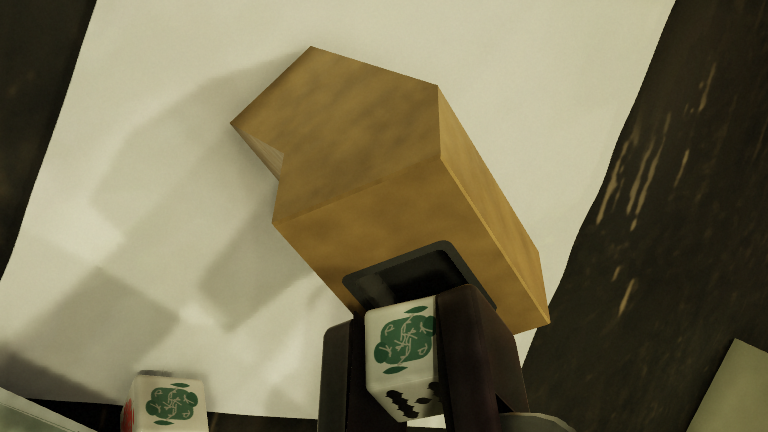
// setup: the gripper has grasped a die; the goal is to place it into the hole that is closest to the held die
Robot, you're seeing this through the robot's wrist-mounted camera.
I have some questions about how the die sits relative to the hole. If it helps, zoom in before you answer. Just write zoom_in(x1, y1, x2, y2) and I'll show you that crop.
zoom_in(320, 132, 620, 432)
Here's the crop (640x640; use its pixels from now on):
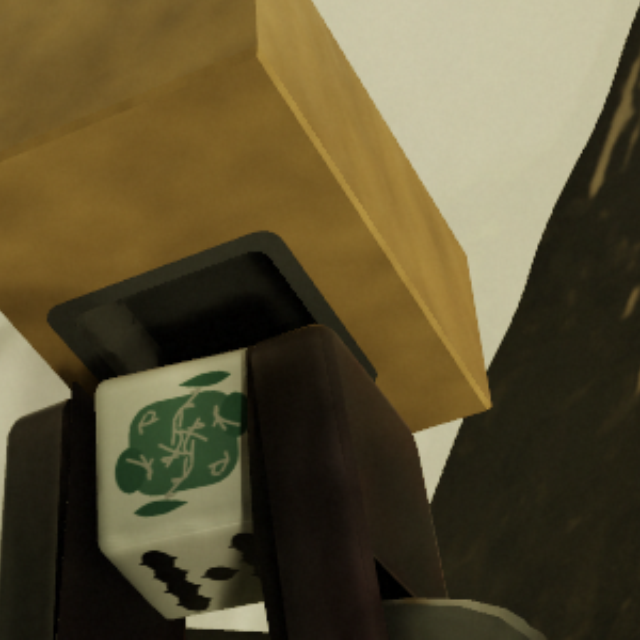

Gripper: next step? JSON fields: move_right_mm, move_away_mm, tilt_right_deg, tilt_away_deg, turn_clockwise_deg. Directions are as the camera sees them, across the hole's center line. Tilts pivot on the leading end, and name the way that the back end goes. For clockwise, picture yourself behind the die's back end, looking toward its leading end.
{"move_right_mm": 0.5, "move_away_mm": 2.1, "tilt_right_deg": -3, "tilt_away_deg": -9, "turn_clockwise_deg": -9}

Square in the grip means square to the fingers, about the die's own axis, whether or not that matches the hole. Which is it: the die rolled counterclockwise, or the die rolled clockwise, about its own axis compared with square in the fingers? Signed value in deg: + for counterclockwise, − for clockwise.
-9

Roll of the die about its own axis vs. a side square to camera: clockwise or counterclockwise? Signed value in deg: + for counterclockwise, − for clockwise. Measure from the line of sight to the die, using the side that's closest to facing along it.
16

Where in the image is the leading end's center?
x=209, y=401

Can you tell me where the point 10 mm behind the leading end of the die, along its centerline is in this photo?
x=217, y=505

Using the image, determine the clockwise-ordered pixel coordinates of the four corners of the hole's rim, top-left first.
x=67, y=318, x=263, y=246, x=356, y=377, x=171, y=438

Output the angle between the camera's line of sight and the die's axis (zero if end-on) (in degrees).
60

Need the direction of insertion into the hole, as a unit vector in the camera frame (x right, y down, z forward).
[0.02, -0.68, 0.73]

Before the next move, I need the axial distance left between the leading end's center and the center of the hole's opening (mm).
8.0
